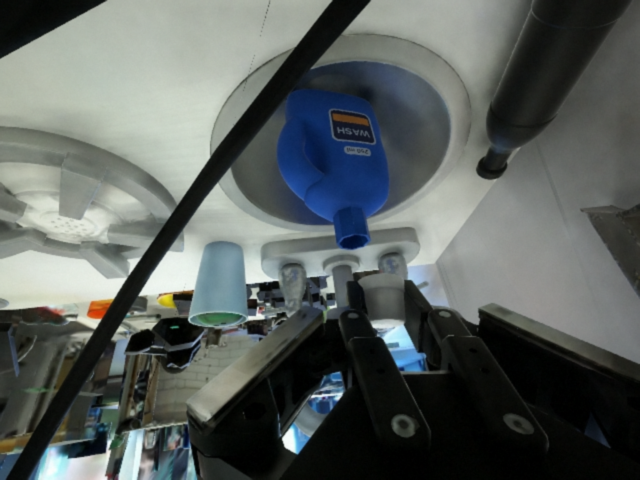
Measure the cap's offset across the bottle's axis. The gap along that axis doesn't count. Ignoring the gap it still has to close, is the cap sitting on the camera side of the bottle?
No
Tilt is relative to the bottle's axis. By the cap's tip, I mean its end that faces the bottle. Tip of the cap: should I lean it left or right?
Left.
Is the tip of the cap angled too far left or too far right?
Too far right
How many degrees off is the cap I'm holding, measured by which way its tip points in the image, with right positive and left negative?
6°
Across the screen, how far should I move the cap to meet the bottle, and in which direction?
10.3 mm to the left
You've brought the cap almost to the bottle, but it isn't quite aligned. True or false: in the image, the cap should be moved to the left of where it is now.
True
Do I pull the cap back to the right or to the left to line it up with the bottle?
left
